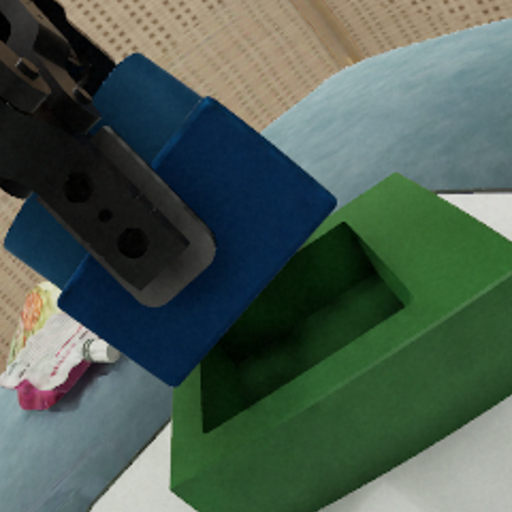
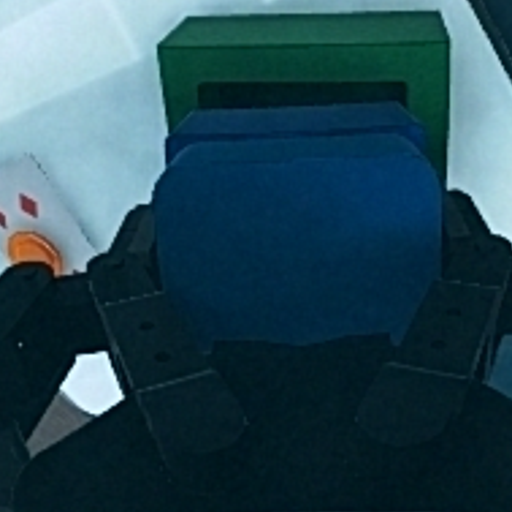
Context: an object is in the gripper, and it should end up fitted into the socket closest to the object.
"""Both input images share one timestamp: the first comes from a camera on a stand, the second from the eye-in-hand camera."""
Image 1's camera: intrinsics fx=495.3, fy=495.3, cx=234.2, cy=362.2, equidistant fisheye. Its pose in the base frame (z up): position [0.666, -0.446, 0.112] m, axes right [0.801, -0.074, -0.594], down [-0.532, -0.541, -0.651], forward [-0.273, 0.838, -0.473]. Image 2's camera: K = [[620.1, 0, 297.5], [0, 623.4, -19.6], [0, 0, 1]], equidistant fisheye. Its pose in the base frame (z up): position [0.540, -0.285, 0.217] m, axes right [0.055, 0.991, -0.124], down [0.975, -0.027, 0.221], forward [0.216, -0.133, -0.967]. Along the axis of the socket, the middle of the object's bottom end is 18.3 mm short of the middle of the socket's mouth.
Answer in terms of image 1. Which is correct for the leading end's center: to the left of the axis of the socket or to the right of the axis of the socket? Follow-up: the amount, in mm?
Right, 0.3 mm
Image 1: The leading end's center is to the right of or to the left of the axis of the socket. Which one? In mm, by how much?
Right, 0.3 mm
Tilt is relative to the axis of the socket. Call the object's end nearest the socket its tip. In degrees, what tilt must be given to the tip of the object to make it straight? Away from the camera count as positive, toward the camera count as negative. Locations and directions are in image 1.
+10.2°
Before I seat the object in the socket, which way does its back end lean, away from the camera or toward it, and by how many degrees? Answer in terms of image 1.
Away from the camera, by 10.2 degrees.
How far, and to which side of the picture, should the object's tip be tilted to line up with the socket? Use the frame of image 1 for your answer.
13.1° to the left
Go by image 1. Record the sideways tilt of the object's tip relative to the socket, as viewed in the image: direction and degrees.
Right, 13.1°
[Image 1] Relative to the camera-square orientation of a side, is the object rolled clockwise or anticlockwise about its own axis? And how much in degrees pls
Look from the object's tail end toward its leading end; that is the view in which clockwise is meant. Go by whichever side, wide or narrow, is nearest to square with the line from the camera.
Clockwise, 11.9 deg
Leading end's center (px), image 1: (251, 267)
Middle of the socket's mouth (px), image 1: (284, 311)
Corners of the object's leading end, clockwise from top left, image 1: (307, 176), (342, 203), (175, 393), (196, 307)
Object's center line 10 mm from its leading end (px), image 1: (224, 247)
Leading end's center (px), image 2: (299, 207)
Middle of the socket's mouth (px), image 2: (305, 176)
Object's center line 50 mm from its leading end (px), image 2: (300, 276)
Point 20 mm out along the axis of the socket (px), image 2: (298, 209)
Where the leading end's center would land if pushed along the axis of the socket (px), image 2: (306, 176)
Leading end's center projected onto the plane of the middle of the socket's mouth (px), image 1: (285, 311)
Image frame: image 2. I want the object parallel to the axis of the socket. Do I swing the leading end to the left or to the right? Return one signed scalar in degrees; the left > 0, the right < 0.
-4.2
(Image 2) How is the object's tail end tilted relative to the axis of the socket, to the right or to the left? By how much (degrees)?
Right, 4.2 deg
